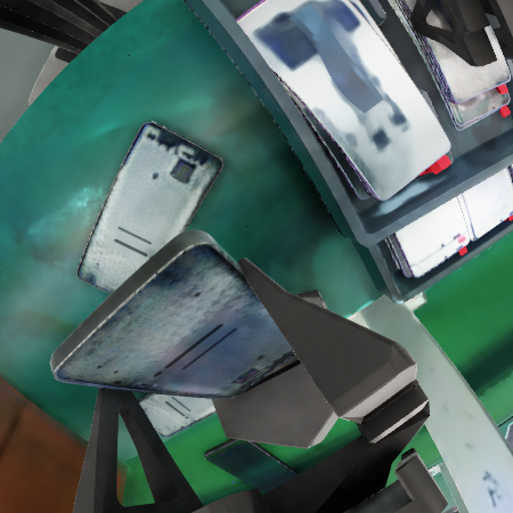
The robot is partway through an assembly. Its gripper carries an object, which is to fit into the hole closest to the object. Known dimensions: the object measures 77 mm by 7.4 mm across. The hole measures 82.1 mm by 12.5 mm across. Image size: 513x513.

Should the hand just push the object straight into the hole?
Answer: Not yet. Roll the object 8 degrees clockwise, as seen from its back end. Shift the object 2 mm to the near side. Then slide it straight in.
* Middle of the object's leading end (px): (268,368)
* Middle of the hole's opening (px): (272,369)
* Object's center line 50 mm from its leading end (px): (243,358)
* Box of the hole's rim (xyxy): [223, 335, 325, 400]
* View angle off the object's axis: 19 degrees
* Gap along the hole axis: 2 mm
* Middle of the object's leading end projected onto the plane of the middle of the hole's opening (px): (269,368)
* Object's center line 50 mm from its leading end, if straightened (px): (241,358)
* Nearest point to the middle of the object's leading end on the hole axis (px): (271,368)
